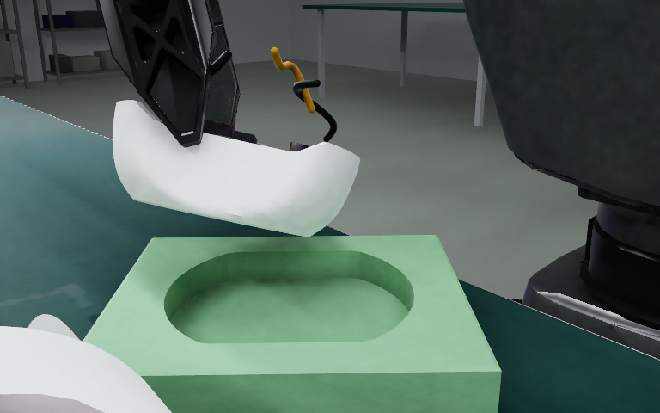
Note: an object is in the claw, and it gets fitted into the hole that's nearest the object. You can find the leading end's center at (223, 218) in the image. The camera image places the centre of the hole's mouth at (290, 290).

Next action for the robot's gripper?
Tilt the object's rear end 15° to the left and 19° nearer to the camera, pivoting on its leading end. Shift the object 21.1 mm to the right and 13.4 mm nearer to the camera. Then push it straight in.
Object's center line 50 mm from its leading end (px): (254, 73)
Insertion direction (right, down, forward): [0.01, 0.95, 0.32]
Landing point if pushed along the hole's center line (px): (226, 277)
